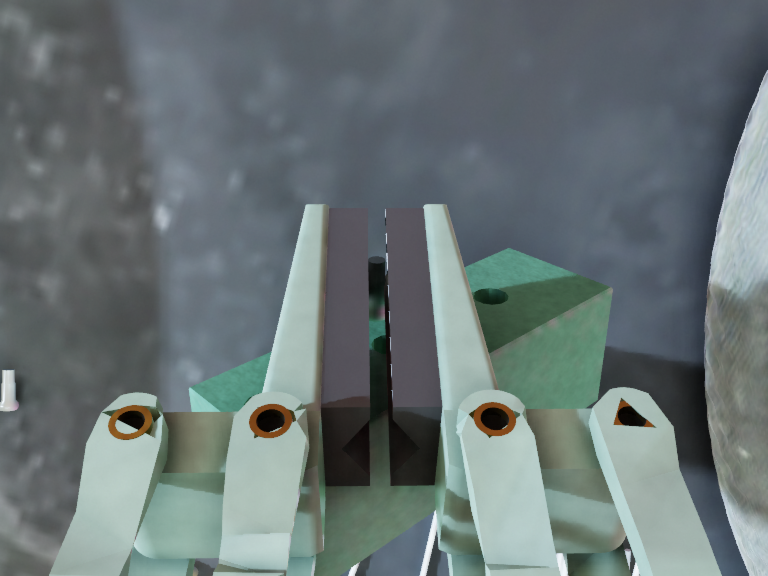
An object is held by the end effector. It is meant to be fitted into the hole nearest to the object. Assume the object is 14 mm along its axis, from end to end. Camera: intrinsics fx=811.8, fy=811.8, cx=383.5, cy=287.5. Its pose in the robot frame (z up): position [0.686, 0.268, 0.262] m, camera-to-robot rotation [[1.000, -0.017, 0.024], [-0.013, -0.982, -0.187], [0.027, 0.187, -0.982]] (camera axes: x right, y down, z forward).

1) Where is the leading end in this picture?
[375, 316]
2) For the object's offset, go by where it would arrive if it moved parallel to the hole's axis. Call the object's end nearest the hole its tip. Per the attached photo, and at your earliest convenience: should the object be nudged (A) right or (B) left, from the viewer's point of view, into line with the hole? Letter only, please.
A
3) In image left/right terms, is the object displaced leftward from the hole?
Yes
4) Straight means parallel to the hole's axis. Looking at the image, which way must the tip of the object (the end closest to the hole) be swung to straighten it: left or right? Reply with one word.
right
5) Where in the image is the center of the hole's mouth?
[391, 344]
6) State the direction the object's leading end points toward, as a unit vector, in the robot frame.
[-0.03, -0.96, -0.29]
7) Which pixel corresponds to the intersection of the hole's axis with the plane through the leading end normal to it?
[391, 328]
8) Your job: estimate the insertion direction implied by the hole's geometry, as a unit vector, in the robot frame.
[0.00, -0.96, -0.28]
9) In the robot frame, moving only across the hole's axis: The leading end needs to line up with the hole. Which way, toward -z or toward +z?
+z
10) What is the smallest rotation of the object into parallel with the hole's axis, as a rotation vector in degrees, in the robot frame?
[0, -1, 2]
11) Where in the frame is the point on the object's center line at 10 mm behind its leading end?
[376, 275]
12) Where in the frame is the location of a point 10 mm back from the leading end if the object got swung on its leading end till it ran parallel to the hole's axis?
[374, 274]
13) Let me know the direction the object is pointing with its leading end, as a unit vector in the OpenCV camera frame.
[-0.03, 0.89, 0.46]
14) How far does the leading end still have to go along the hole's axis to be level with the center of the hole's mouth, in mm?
4 mm
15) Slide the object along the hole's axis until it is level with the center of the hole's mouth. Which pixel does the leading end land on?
[375, 332]
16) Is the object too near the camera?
No
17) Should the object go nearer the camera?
Yes
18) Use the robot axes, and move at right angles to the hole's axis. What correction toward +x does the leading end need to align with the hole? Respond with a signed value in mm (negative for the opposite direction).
3
